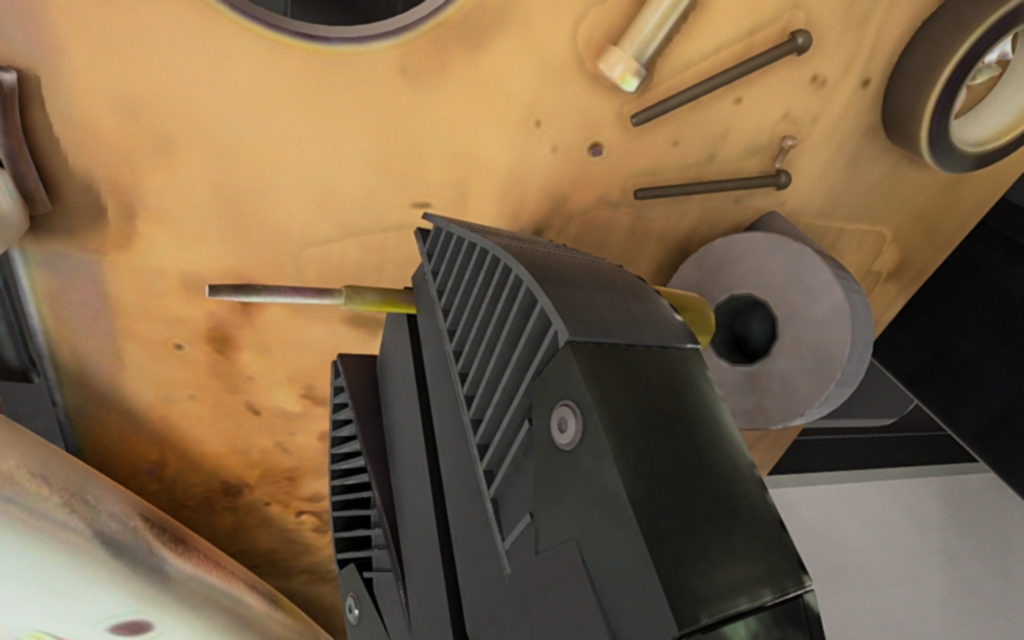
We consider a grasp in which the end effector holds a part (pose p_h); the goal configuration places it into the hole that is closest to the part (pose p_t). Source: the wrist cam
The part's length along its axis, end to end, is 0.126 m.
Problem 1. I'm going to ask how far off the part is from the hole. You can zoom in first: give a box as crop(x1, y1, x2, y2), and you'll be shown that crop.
crop(640, 230, 810, 400)
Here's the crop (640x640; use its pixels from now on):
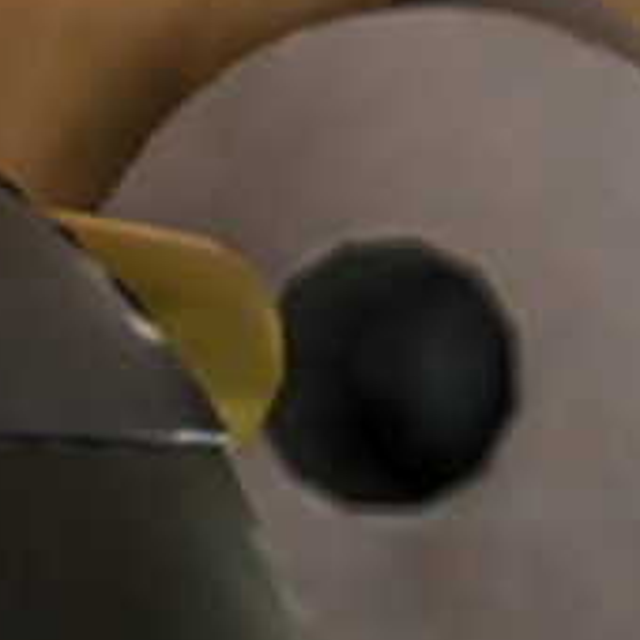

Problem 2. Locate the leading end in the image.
[191, 354]

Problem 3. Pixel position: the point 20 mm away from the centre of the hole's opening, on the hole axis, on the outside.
[262, 362]

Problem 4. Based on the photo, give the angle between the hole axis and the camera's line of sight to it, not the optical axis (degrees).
25°

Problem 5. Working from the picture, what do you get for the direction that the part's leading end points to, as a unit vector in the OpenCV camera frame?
[0.79, 0.05, 0.61]

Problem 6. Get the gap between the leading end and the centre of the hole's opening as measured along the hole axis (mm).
22.7 mm

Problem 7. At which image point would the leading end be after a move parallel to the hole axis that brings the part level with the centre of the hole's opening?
[329, 370]

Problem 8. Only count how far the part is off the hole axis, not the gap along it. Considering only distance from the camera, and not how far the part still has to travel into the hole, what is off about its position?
It is too far from the camera

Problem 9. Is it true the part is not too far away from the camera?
No

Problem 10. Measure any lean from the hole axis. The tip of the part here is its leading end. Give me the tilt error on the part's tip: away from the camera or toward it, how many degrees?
Toward the camera, 7°

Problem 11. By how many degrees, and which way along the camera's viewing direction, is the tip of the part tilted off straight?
7° toward the camera

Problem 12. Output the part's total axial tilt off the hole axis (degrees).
7°
